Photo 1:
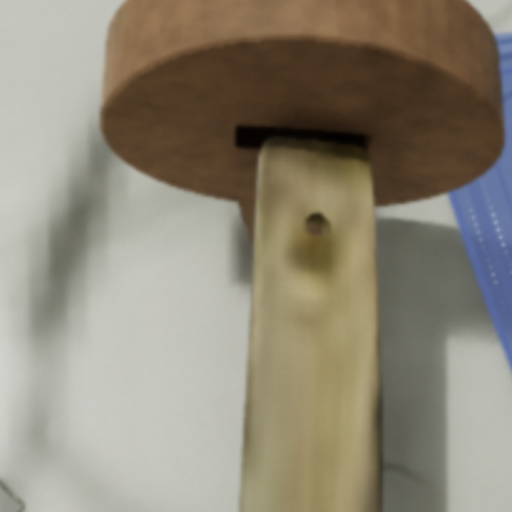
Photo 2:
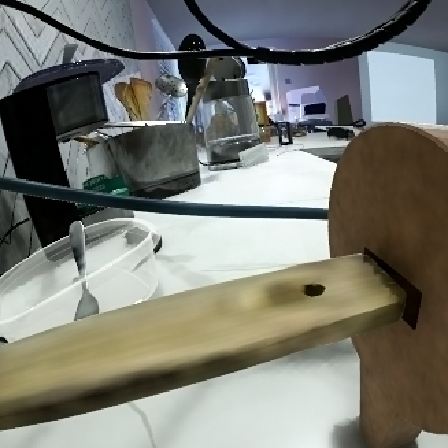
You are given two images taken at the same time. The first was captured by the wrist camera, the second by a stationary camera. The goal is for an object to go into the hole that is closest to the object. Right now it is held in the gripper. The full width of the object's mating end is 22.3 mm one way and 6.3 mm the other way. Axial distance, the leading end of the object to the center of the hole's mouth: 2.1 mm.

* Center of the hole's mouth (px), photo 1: (302, 140)
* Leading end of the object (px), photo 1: (315, 145)
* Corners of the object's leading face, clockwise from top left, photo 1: (266, 132), (368, 146), (361, 158), (262, 145)
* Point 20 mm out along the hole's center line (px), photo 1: (301, 226)
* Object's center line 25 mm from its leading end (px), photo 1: (311, 255)
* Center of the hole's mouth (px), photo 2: (388, 285)
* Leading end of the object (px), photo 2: (386, 283)
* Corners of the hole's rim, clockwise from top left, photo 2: (364, 246), (422, 292), (415, 331), (363, 279)
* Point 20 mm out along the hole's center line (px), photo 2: (316, 302)
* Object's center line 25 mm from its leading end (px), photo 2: (289, 304)
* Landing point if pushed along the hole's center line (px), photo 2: (394, 281)
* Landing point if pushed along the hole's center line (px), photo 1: (315, 136)
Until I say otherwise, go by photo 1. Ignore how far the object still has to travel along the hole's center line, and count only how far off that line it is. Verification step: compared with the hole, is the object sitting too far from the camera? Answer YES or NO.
NO
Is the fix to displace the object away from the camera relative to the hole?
Yes
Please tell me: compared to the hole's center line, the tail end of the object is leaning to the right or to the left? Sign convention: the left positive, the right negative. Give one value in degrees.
1
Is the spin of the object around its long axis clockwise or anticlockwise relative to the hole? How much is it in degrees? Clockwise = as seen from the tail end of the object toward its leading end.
5 degrees clockwise
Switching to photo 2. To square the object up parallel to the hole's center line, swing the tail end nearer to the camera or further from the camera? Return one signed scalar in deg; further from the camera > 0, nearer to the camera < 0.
-1
